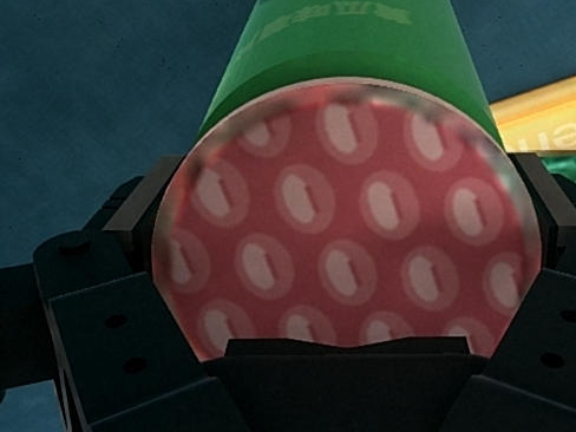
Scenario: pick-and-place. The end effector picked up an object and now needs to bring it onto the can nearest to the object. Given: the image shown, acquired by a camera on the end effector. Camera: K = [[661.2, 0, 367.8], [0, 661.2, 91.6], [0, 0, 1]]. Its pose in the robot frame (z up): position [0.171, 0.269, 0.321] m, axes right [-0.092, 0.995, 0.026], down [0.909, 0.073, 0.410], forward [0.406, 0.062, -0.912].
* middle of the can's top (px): (349, 202)
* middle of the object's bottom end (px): (348, 261)
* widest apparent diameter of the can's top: 328 px
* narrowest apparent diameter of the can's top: 275 px
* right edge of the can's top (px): (512, 202)
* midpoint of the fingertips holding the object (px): (349, 191)
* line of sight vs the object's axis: 28°
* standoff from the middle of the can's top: 0.0185 m
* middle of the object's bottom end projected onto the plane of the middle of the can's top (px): (348, 204)
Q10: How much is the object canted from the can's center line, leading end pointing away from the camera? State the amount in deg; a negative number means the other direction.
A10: 10
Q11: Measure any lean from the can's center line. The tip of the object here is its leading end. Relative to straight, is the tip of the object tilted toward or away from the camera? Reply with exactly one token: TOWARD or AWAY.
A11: AWAY
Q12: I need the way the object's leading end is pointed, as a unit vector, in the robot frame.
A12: [0.18, 0.02, -0.98]
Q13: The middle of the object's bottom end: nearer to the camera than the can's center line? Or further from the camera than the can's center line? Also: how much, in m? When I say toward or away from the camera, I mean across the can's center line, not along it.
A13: further, 0.0005 m
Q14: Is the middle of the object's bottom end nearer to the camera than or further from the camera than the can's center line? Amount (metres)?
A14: further, 0.0005 m
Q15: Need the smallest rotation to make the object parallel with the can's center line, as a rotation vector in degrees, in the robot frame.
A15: [-1, 10, 0]
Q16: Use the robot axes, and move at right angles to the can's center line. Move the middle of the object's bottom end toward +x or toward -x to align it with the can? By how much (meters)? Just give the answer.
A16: -x, 0.0005 m
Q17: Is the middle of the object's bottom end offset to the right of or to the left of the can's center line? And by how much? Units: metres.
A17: left, 0.0002 m
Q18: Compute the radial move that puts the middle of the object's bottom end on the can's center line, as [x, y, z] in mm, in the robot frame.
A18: [-0.5, 0.2, 0.0]
